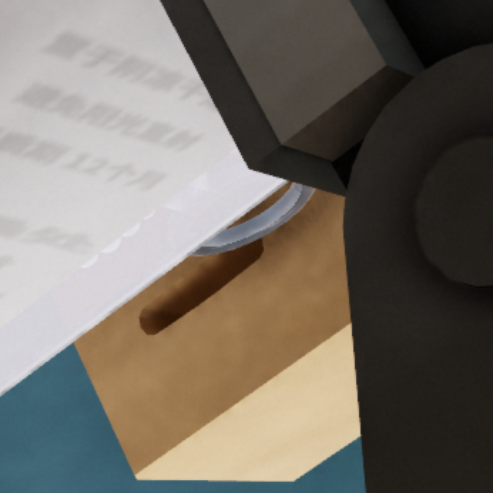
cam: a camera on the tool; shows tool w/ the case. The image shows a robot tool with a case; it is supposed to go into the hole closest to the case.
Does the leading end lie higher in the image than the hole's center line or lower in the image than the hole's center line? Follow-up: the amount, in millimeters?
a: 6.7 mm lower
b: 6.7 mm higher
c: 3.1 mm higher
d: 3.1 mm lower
b
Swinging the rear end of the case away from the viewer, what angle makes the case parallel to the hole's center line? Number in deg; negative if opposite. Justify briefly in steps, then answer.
If it were straight, the case would be seen about 31° from end-on
It's seen about 31° from end-on
Its rear end leans 31 - 31 = 0°
So: 0
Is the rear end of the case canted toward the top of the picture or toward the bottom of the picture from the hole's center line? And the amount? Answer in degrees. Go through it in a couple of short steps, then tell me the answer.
Leading end at [283, 216]
30 mm back along its center line: [57, 154]
If it were straight, that would be at [58, 161]
The difference has a component of 6.8 px toward the top of the picture
At about 15.01 px/mm, that's 6.8 / 15.01 = 0.5 mm
Its rear end leans asin(0.5 / 30) = 1° that way, so its leading end points toward the bottom of the picture
So: Up, 1 degree
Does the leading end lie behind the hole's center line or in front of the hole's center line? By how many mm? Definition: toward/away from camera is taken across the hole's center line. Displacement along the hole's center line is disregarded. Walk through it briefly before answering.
Leading end at [283, 216], hole at [200, 283]
Gap along the axis ≈ 1.8 mm
Pushed straight in, it lands at [294, 219]
Its miss has a component of 79.2 px toward the viewer
Scale that way ≈ 10.44 px/mm
Offset = 79.2 / 10.44 = 7.6 mm
So: In front, 7.6 mm
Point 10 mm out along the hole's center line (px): [131, 272]
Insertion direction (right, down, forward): [0.51, 0.15, 0.85]
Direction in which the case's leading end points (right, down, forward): [0.51, 0.17, 0.84]
